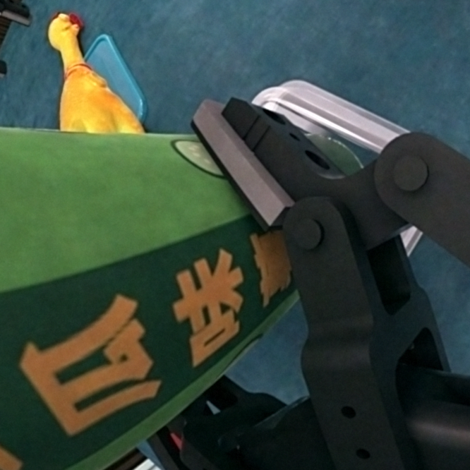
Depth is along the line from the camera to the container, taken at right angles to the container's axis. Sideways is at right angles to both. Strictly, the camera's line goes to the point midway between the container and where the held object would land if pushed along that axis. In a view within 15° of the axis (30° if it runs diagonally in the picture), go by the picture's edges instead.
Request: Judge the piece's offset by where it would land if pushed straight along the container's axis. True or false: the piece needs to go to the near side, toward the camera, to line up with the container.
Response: False
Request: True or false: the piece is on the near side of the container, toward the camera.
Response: True
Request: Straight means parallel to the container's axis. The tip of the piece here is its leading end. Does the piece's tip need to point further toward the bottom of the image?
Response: Yes
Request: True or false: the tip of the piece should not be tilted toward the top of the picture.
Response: True
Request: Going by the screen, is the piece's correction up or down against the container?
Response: The correction is up on the screen.
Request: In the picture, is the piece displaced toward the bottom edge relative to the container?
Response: Yes
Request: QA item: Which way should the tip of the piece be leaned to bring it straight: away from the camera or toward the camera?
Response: The tip should be leaned 4° away from the camera.
